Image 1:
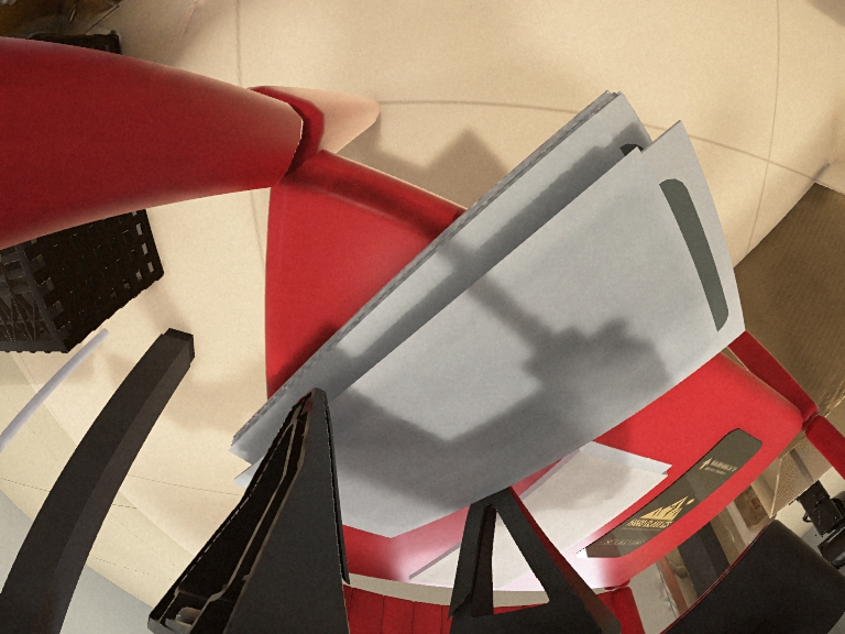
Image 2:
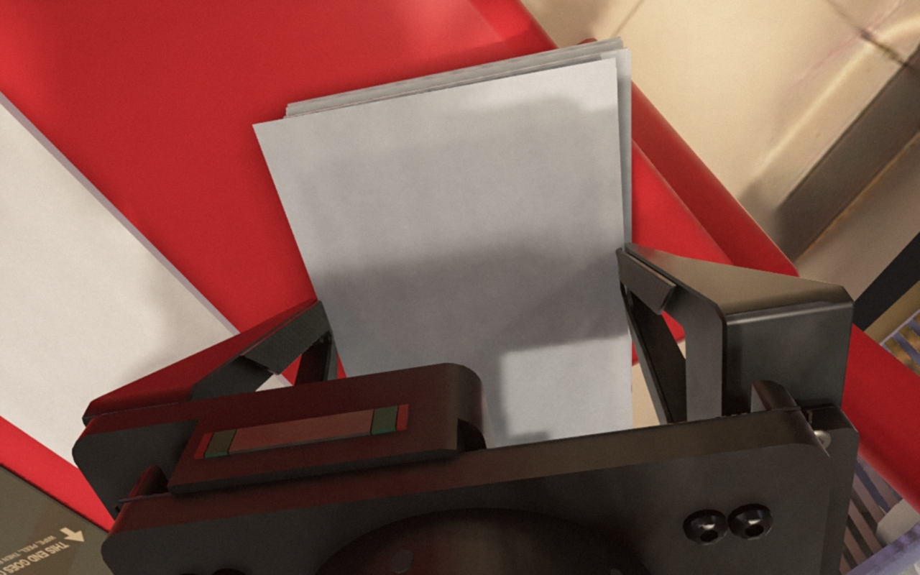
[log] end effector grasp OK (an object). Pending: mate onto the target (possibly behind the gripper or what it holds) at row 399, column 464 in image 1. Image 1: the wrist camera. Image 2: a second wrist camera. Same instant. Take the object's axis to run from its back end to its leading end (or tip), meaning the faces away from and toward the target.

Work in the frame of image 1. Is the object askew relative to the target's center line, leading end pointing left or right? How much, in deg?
left, 1°

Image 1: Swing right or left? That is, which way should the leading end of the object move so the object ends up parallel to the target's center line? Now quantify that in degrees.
right, 1°

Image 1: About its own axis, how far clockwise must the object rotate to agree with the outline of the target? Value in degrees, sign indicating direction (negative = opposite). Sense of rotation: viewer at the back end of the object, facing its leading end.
0

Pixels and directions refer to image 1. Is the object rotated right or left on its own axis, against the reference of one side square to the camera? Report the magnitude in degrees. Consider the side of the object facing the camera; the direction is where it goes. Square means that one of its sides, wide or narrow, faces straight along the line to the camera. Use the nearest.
left, 30°

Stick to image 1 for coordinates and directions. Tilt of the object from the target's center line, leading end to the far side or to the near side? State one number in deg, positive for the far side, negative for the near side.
-6

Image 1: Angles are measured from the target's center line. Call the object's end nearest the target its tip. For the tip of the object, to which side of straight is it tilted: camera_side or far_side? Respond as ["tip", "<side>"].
["tip", "camera_side"]

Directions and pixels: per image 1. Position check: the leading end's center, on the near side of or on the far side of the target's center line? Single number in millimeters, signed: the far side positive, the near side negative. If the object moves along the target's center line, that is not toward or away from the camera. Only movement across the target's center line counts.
+4.3

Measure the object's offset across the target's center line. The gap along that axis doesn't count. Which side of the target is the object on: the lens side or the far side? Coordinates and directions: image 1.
the far side

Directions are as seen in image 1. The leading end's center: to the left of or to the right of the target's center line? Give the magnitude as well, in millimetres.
right, 4.4 mm

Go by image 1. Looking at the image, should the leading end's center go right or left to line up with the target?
left
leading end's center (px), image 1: (483, 426)
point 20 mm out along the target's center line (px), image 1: (472, 448)
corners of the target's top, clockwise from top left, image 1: (226, 451), (615, 97), (721, 313), (382, 531)
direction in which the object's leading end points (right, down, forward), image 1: [-0.07, -0.61, 0.79]
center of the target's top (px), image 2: (501, 352)
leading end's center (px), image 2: (487, 379)
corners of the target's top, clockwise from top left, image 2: (280, 120), (633, 49), (633, 490), (422, 534)
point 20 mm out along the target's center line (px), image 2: (513, 398)
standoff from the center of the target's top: 8.8 mm
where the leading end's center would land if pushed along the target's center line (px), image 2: (483, 359)
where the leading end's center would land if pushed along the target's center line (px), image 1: (479, 406)
